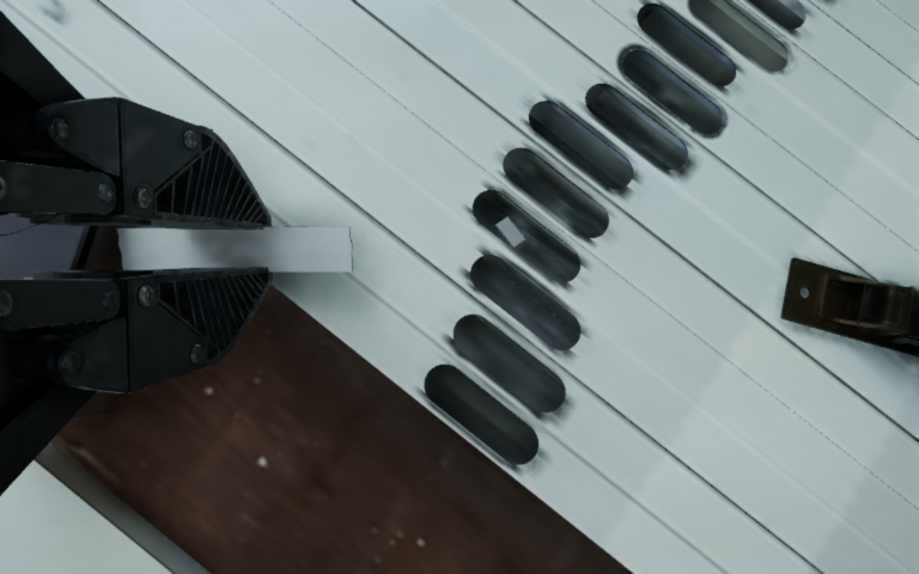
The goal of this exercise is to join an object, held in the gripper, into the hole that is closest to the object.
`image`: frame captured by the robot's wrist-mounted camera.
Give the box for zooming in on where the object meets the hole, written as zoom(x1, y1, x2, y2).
zoom(50, 80, 340, 370)
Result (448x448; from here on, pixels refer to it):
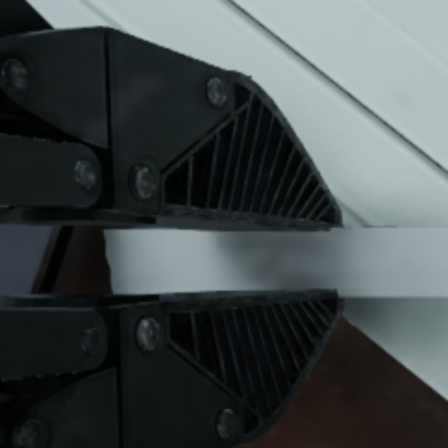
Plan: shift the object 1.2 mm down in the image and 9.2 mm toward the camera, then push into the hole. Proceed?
No. Tilt the object's back end 12 deg down in the image and 10 deg away from the camera, pivoting on its leading end. Roll it 25 deg clockwise, as seen from its back end. Then make that move, and slide it straight in.
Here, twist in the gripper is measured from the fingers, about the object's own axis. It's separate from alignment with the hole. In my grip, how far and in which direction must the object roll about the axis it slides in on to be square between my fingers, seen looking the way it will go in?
11° clockwise
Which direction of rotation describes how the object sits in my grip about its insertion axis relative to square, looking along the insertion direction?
Counterclockwise
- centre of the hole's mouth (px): [57, 257]
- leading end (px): [108, 262]
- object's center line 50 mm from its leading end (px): [342, 262]
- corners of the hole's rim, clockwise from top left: [66, 212], [77, 218], [48, 301], [37, 297]
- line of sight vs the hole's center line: 62 deg
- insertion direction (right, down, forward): [-0.97, -0.23, -0.06]
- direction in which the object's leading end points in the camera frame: [-0.99, 0.00, 0.10]
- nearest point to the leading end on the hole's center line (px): [84, 263]
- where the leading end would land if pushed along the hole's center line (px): [83, 256]
